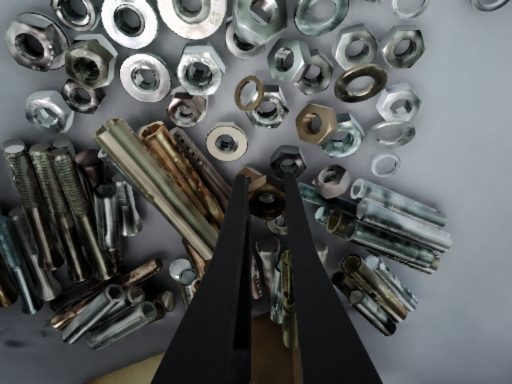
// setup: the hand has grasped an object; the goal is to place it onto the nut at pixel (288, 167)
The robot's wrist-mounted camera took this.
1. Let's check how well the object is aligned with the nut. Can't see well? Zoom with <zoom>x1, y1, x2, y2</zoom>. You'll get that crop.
<zoom>190, 110, 340, 260</zoom>
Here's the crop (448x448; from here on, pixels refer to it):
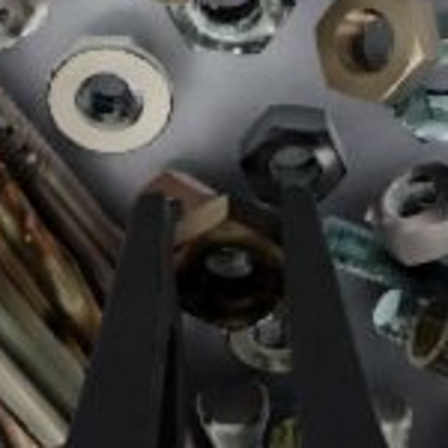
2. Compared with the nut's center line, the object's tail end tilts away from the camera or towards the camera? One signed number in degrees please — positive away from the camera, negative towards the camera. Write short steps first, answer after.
If it were straight, the object would be seen about 40° from end-on
It's seen about 32° from end-on
Its tail end leans 40 - 32 = 8° towards the camera, so its leading end points away from the camera
Answer: -8
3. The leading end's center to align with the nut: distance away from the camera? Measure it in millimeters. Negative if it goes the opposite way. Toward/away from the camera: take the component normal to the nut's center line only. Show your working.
Leading end at (231, 248), nut at (293, 170)
Gap along the axis ≈ 8.7 mm
Pushed straight on, it lands at (231, 207)
Its miss has a component of 34.2 px away from the camera
Scale that way ≈ 5.99 px/mm
Offset = 34.2 / 5.99 = 5.7 mm
Answer: -5.7
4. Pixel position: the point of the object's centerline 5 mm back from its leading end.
(231, 269)
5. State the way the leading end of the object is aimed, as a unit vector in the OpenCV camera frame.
[0.03, -0.52, 0.85]
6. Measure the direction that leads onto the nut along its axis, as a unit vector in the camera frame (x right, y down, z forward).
[0.02, -0.64, 0.77]
